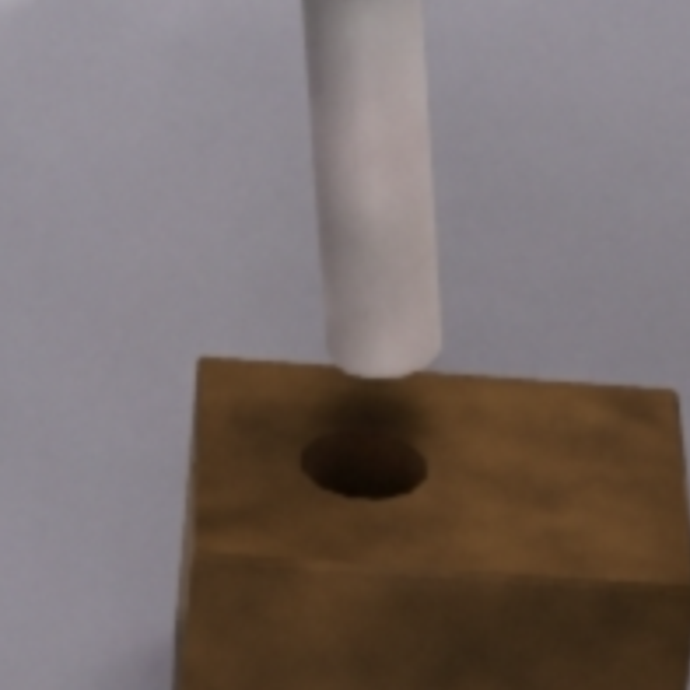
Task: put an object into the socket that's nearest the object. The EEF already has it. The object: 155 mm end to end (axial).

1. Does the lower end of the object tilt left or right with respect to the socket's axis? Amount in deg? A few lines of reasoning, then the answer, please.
Lower end at (385,359)
20 mm back along its center line: (367,90)
If it were straight, that would be at (412,97)
The difference has a component of 45.6 px left
At about 15.29 px/mm, that's 45.6 / 15.29 = 3.0 mm
Its top leans asin(3.0 / 20) = 9° that way, so its lower end points right
=> Right, 9°
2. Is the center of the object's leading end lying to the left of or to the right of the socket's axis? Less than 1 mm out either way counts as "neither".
neither
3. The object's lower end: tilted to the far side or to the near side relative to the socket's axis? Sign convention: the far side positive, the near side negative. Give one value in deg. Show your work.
If it were straight, the object would be seen about 59° from end-on
It's seen about 62° from end-on
Its top leans 62 - 59 = 3° to the far side, so its lower end points to the near side
=> -3
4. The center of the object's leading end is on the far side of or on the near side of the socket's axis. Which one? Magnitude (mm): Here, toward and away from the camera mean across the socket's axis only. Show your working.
Lower end at (385,359), socket at (363,464)
Gap along the axis ≈ 3.8 mm
Pushed straight in, it lands at (380,407)
Its miss has a component of 58.7 px to the far side
Scale that way ≈ 7.82 px/mm
Offset = 58.7 / 7.82 = 7.5 mm
=> Far side, 7.5 mm
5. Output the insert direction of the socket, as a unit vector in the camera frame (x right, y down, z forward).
[-0.08, 0.85, 0.51]
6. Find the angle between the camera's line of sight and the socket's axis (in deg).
58°
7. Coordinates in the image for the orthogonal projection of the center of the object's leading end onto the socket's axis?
(369,416)
